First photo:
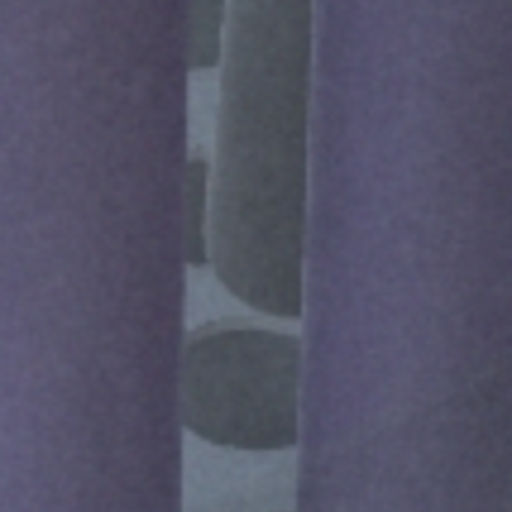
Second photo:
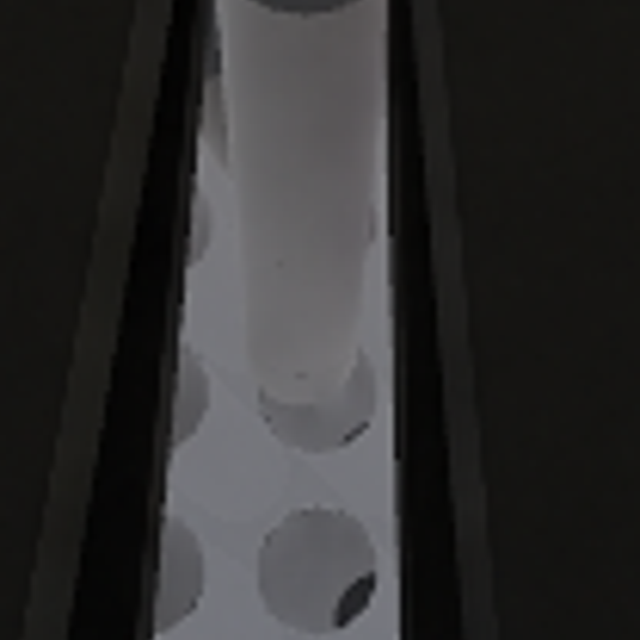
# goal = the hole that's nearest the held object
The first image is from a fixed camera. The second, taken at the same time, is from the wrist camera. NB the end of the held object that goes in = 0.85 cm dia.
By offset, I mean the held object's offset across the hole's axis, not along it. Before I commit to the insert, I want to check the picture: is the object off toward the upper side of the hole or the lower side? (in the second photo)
It's off toward the upper side in the picture.
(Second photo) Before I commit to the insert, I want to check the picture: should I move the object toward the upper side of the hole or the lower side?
Move it toward the lower side in the picture.
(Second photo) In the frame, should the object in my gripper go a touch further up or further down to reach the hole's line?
down
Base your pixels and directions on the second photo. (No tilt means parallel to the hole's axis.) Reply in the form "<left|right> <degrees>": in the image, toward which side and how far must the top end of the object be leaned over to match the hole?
left 8.9
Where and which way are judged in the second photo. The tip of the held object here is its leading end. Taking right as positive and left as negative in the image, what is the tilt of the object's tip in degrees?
-8.9°
